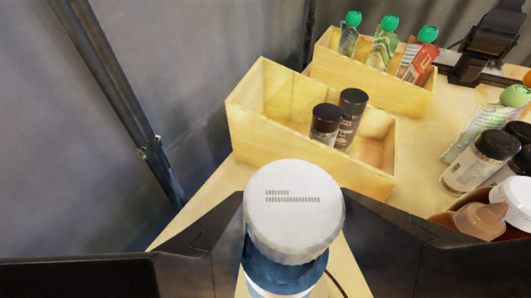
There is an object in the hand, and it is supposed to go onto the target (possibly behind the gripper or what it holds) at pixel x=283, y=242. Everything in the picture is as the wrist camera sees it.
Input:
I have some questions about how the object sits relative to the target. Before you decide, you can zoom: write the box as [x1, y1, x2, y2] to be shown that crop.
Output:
[210, 128, 380, 298]
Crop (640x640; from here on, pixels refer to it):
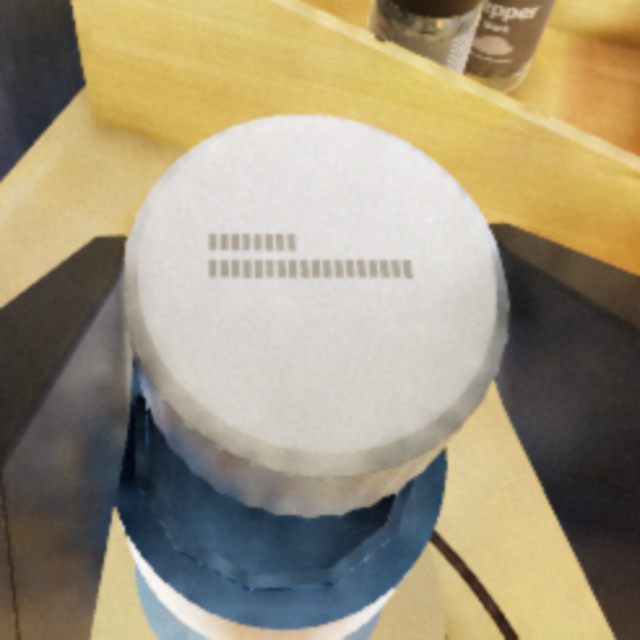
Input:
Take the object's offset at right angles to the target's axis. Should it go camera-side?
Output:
Yes.
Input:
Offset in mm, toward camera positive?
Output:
-10 mm
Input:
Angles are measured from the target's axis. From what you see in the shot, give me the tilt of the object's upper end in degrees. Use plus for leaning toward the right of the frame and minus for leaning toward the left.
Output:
2°
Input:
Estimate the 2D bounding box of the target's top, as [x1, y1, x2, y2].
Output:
[134, 299, 417, 589]
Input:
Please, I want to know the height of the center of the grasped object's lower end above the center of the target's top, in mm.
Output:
5 mm
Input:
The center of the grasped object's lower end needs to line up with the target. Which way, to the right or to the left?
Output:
left
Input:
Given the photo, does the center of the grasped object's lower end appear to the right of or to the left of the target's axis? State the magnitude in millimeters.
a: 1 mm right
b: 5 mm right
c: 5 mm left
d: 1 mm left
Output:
a
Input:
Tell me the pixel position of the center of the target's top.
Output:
(274, 429)
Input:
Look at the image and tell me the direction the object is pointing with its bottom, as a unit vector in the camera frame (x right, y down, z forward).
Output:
[0.00, 0.60, 0.80]
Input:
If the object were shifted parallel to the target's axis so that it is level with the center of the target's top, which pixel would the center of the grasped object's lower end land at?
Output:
(296, 356)
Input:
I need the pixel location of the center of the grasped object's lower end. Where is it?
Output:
(298, 340)
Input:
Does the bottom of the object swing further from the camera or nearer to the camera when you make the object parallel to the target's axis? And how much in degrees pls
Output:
nearer, 5°
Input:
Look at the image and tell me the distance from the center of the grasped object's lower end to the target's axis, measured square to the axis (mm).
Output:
10 mm
